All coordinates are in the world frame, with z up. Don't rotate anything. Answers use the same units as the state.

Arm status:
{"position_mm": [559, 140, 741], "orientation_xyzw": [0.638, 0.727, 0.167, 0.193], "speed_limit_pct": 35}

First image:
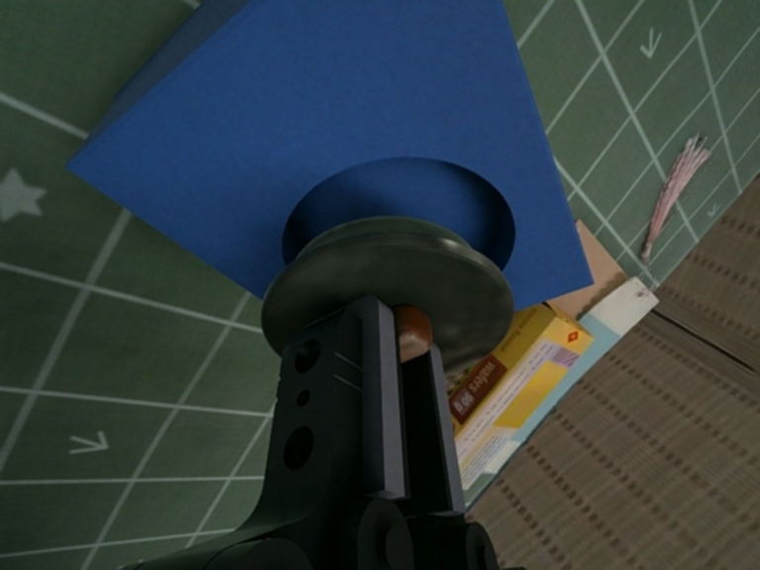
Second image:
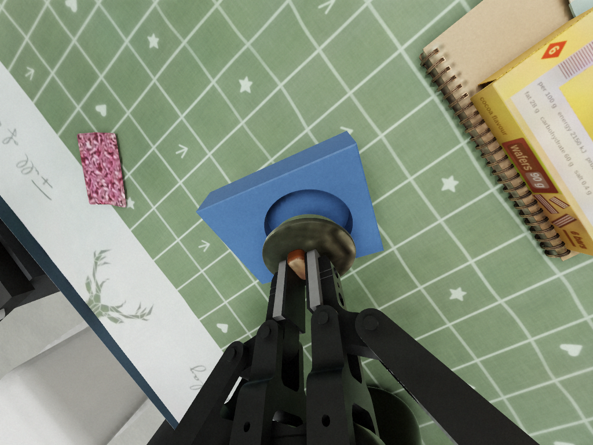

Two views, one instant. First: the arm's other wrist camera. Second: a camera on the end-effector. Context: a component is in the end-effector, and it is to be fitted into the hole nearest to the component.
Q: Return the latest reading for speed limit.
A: 35%
